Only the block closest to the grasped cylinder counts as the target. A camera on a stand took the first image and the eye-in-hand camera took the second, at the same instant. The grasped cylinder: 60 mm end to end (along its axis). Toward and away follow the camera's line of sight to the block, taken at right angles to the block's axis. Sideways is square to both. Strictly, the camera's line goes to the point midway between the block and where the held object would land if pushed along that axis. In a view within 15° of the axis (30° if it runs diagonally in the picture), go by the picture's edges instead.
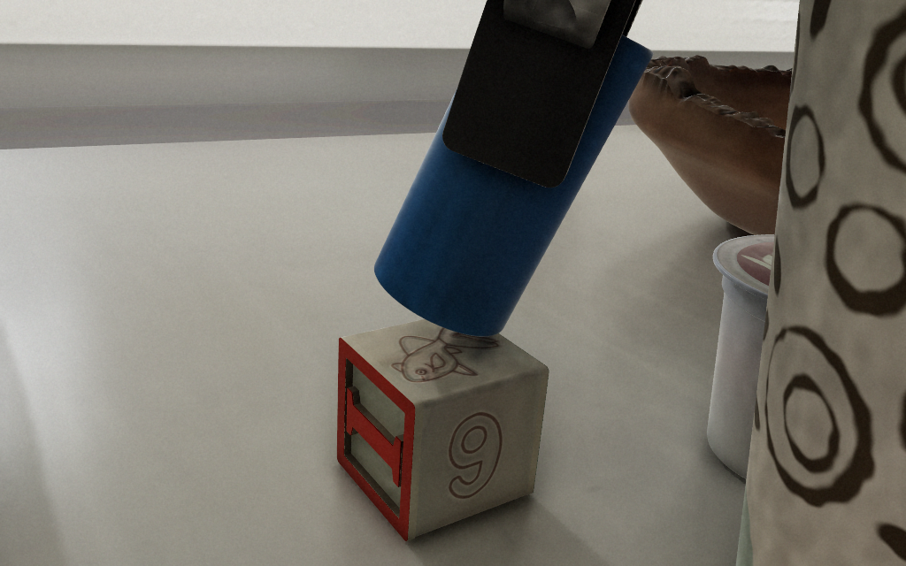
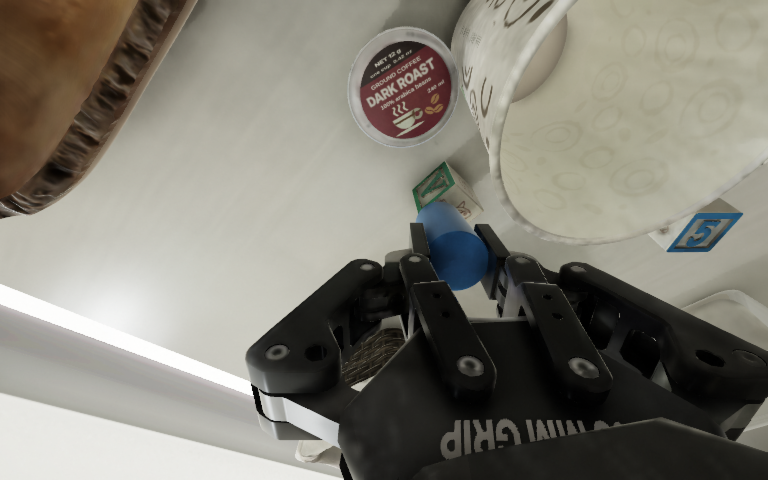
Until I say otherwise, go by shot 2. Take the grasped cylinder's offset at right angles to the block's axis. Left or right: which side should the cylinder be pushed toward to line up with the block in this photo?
right
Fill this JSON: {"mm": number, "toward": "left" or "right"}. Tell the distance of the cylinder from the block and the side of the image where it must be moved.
{"mm": 9.9, "toward": "right"}
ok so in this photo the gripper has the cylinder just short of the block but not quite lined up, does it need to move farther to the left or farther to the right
farther to the right
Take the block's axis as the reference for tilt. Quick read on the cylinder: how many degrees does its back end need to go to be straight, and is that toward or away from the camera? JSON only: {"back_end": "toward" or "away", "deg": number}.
{"back_end": "away", "deg": 21.4}
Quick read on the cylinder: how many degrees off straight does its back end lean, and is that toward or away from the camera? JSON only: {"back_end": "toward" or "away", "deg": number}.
{"back_end": "toward", "deg": 21.4}
